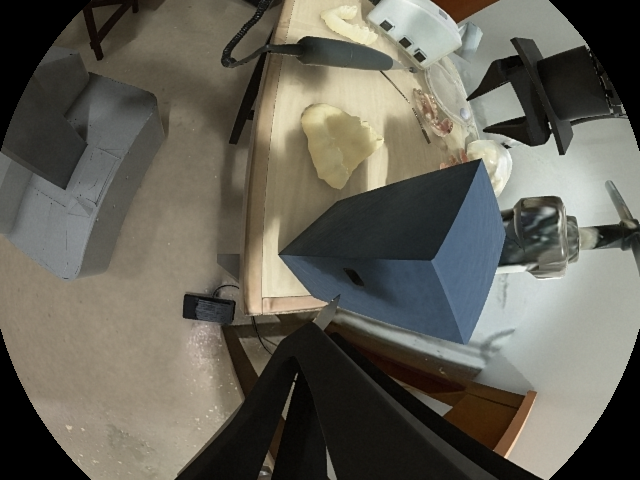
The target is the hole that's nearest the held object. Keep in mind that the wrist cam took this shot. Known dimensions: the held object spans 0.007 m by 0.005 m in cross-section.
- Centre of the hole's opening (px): (354, 277)
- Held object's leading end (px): (340, 294)
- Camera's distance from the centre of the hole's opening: 8.2 cm
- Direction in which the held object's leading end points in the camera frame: [0.57, -0.68, 0.45]
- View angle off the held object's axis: 71°
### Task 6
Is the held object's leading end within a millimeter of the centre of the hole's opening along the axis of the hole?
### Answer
No
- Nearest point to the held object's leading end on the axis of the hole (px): (343, 290)
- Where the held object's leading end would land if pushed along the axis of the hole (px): (350, 282)
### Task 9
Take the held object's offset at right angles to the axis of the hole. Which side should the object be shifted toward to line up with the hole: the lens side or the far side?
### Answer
the lens side
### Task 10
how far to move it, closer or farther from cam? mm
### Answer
closer, 5.8 mm
